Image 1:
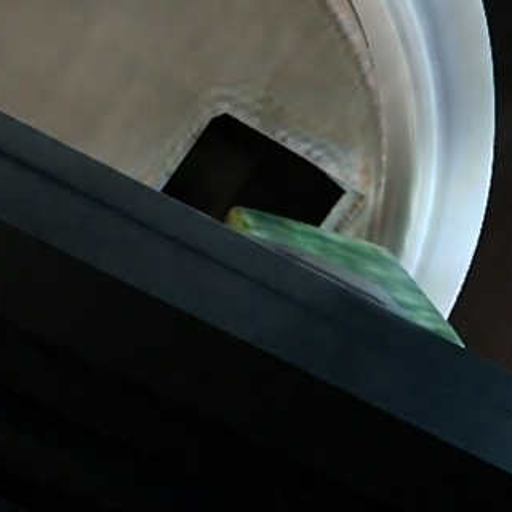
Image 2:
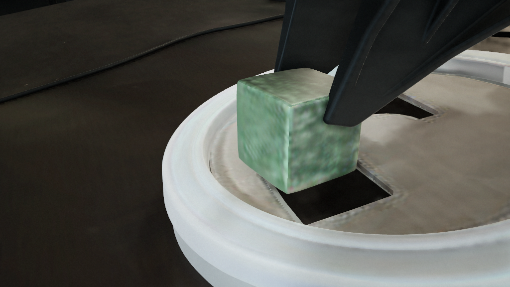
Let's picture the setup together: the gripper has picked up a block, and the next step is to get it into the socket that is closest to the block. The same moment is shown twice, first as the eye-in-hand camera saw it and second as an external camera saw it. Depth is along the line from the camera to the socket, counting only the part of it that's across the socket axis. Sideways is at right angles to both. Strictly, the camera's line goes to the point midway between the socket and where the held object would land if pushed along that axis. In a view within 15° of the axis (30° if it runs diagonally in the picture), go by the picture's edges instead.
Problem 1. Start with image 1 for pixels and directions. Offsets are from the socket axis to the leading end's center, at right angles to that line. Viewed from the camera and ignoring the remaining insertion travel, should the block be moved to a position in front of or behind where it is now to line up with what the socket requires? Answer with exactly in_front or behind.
in_front

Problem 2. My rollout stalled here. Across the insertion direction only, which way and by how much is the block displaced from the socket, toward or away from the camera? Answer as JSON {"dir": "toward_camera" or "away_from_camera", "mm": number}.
{"dir": "away_from_camera", "mm": 8.6}

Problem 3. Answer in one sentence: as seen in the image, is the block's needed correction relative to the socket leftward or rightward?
Its needed correction is leftward.

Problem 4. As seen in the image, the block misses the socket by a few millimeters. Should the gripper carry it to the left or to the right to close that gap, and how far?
To the left, 0.6 mm

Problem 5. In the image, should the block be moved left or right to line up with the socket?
Left

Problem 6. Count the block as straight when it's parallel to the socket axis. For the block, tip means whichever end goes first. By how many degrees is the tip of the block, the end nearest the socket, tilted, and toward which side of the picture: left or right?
3.2° to the right

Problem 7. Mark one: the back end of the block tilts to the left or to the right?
left

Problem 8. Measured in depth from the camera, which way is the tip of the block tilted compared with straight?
Away from the camera

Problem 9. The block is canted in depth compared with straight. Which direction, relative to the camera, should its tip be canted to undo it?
Toward the camera

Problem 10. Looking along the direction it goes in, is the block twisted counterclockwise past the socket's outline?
Yes.

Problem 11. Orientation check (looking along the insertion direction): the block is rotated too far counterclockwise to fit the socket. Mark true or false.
True

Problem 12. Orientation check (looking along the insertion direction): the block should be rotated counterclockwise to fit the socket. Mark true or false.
False
